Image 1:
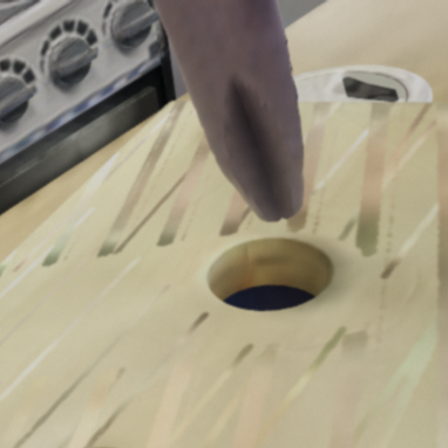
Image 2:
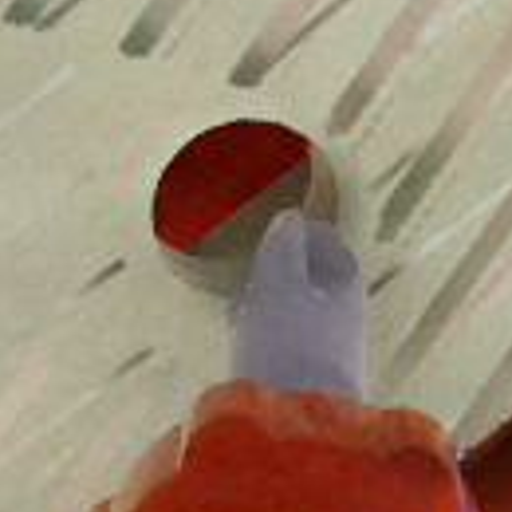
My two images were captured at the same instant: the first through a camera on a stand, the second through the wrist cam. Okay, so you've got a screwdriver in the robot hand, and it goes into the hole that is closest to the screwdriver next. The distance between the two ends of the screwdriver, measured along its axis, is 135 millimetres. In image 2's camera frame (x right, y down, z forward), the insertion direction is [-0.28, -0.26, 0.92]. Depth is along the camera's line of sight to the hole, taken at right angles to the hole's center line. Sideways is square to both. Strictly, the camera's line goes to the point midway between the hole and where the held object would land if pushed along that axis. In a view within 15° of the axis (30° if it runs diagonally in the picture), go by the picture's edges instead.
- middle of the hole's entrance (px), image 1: [266, 271]
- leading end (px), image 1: [281, 211]
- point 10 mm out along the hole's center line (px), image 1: [265, 211]
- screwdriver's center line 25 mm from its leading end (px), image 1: [225, 32]
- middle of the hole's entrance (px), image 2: [245, 209]
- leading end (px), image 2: [298, 237]
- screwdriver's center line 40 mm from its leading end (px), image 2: [296, 457]
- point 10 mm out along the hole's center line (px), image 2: [273, 251]
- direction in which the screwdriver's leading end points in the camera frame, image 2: [-0.05, -0.28, 0.96]
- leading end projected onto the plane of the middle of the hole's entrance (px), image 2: [272, 201]
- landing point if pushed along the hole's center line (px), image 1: [281, 263]
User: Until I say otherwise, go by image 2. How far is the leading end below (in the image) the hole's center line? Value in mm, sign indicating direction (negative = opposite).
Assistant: -1
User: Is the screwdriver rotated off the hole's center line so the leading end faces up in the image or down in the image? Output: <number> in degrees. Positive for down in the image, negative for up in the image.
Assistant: -1
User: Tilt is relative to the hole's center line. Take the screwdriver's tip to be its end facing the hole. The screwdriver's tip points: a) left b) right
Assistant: b
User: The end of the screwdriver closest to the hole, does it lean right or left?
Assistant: It leans right.
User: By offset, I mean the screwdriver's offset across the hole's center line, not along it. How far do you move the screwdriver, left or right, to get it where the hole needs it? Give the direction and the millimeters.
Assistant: 2 mm left
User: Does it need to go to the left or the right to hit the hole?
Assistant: left
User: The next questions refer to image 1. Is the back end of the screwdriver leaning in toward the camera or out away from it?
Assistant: toward
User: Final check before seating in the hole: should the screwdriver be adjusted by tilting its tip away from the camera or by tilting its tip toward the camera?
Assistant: It should be adjusted by tilting its tip 7° toward the camera.
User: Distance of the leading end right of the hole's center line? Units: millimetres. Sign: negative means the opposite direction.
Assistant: 2
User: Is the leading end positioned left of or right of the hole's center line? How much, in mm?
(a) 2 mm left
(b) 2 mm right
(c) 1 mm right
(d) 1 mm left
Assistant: b
